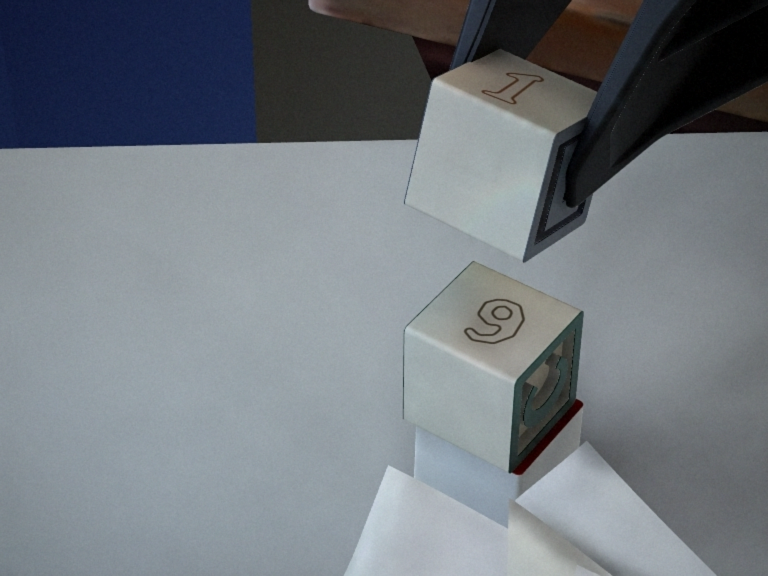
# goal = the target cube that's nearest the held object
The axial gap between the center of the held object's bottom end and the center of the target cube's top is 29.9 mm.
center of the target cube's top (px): (494, 318)
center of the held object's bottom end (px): (495, 214)
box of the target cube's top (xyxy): [402, 258, 585, 382]
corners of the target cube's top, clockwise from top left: (402, 327), (474, 258), (585, 309), (516, 382)
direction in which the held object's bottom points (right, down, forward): [-0.21, 0.85, 0.48]
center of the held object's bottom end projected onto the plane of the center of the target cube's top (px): (489, 315)

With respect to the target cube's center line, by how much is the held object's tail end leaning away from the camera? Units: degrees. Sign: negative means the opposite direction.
13

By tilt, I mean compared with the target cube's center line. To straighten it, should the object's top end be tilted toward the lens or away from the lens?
Toward the lens, 13 degrees.

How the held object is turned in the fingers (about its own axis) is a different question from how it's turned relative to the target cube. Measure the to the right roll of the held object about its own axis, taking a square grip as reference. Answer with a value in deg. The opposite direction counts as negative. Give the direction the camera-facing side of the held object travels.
2

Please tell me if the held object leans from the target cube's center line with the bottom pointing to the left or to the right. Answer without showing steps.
left

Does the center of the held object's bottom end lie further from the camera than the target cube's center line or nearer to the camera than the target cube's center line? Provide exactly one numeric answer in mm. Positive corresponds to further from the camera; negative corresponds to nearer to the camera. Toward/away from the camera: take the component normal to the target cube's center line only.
0.9

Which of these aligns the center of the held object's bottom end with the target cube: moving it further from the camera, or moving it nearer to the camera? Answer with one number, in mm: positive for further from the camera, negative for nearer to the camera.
-0.9

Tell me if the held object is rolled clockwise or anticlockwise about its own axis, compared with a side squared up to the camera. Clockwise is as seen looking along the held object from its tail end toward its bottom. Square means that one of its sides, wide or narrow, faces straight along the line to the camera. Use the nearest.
clockwise

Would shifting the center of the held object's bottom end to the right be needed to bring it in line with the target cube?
yes

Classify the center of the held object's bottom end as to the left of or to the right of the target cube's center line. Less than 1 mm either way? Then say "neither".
left
